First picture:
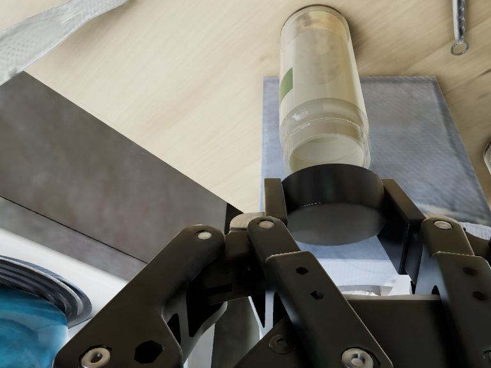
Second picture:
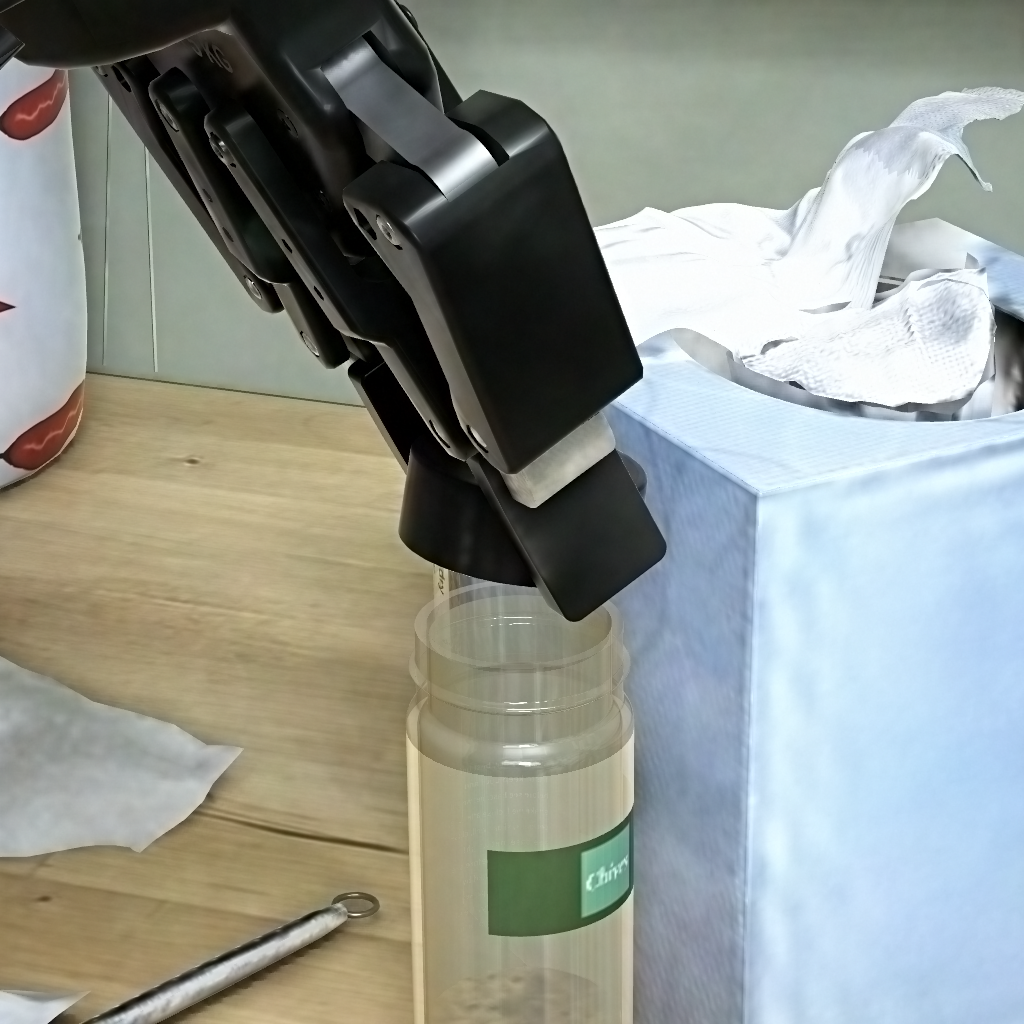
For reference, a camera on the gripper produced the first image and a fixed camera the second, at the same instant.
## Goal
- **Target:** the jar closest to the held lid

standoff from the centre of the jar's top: 14.5 mm

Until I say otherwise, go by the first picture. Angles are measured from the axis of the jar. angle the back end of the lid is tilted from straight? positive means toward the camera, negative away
-9.6°

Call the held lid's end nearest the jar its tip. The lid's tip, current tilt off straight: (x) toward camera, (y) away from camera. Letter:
x
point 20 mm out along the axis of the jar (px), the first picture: (330, 201)
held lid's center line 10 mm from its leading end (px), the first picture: (330, 213)
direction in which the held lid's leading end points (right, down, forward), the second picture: [-0.13, 0.94, 0.31]
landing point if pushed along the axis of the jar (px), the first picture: (326, 164)
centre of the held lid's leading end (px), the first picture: (329, 191)
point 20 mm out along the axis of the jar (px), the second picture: (517, 517)
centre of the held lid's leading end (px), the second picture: (517, 546)
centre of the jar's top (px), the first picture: (326, 164)
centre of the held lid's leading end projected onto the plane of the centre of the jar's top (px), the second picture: (518, 622)
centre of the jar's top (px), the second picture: (518, 622)

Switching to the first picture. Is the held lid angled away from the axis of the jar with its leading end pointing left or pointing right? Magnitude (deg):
right, 1.2°

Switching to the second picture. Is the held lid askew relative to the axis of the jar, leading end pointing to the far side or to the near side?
near side

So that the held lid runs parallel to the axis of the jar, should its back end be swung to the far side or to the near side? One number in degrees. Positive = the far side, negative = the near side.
-5.0
